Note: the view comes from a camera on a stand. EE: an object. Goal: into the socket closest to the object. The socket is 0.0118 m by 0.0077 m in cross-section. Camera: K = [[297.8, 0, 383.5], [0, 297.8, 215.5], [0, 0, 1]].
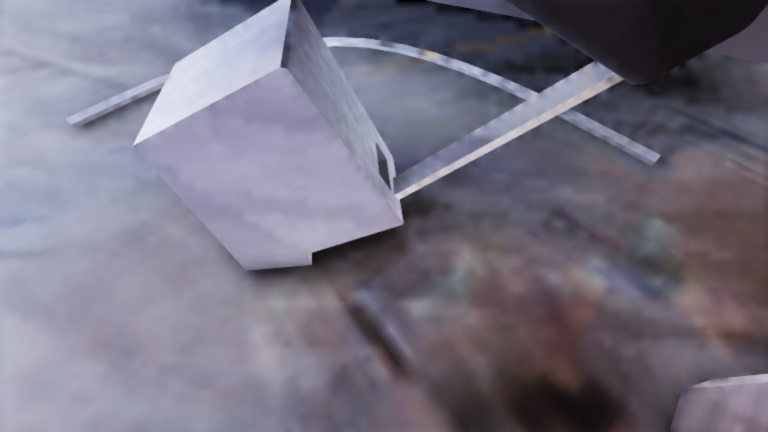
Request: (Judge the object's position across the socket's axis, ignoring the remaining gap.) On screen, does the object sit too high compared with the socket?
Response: No

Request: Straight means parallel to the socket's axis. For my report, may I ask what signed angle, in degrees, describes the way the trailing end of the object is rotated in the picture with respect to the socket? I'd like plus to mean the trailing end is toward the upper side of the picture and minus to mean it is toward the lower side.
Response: +9.1°

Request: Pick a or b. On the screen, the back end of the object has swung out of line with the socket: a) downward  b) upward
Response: b

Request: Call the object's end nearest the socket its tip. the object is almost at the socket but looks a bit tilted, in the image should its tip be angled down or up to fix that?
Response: its tip should be angled up.

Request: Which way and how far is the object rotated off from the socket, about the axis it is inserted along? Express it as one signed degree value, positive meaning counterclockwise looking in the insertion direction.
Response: -7.9°

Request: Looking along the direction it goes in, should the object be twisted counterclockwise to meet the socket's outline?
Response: Yes.

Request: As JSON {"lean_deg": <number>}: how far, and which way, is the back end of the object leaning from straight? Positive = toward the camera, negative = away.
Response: {"lean_deg": 10.0}

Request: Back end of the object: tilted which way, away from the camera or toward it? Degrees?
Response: Toward the camera, 10.0°

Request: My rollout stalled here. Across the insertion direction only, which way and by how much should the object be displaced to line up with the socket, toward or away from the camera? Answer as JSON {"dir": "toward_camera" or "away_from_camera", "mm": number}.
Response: {"dir": "away_from_camera", "mm": 6.6}

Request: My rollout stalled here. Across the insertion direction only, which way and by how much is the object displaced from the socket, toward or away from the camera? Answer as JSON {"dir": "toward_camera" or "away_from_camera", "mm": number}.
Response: {"dir": "toward_camera", "mm": 6.6}
